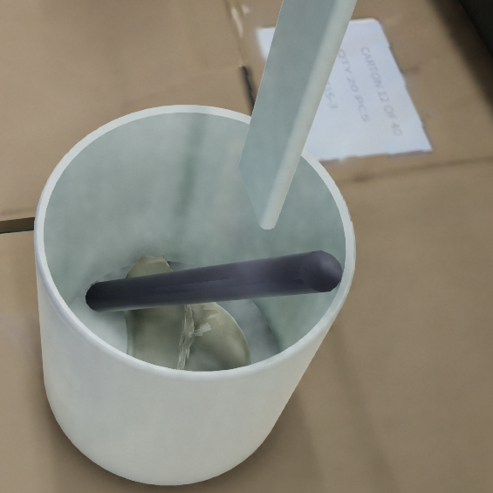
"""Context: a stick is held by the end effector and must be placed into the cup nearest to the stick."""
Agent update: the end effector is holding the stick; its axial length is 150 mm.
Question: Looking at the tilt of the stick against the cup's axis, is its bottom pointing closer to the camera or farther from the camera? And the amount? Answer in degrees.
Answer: Farther, 1°
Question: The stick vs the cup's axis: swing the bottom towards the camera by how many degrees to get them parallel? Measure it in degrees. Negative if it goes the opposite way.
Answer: +1
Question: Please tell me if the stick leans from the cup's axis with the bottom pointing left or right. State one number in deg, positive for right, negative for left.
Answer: 0
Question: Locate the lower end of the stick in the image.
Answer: x=256, y=195
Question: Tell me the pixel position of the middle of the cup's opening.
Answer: x=193, y=228
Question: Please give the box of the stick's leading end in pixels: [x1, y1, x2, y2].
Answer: [236, 159, 276, 232]
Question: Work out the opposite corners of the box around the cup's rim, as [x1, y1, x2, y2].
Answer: [42, 109, 345, 371]
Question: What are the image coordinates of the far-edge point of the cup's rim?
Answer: x=225, y=112
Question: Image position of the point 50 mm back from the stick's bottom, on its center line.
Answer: x=299, y=53
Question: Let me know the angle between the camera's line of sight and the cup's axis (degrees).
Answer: 32°
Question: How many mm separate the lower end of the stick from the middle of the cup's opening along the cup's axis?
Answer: 21.2 mm
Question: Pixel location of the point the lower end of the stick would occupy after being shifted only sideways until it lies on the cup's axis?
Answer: x=203, y=181
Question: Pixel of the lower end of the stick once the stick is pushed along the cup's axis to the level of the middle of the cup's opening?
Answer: x=242, y=240
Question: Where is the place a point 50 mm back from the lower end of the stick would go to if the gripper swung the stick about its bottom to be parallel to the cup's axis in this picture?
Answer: x=300, y=51
